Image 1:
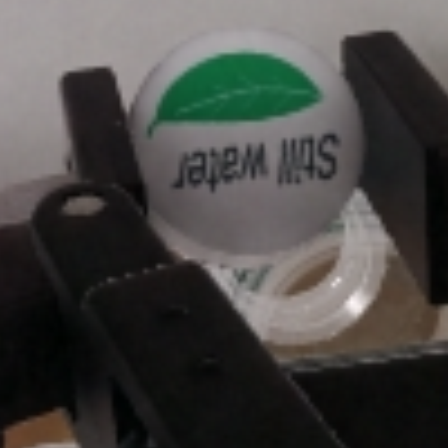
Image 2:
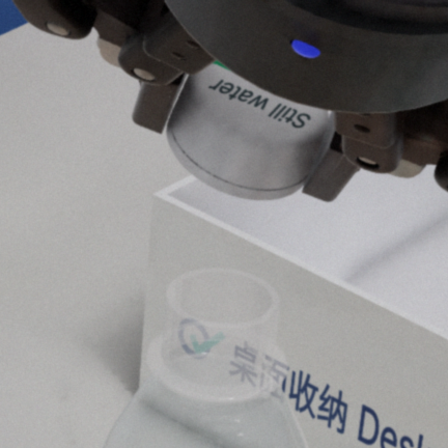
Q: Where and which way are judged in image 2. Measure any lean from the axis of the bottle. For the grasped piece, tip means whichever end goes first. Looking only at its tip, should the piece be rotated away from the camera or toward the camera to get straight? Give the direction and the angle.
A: Toward the camera, 9.4°

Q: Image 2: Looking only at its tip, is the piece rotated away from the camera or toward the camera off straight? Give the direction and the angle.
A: Away from the camera, 9.4°

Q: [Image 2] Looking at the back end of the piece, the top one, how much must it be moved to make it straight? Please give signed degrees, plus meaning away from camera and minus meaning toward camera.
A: +9.4°

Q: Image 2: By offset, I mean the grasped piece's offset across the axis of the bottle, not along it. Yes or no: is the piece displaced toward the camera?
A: No

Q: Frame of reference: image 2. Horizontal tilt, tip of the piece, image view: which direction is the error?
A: Left
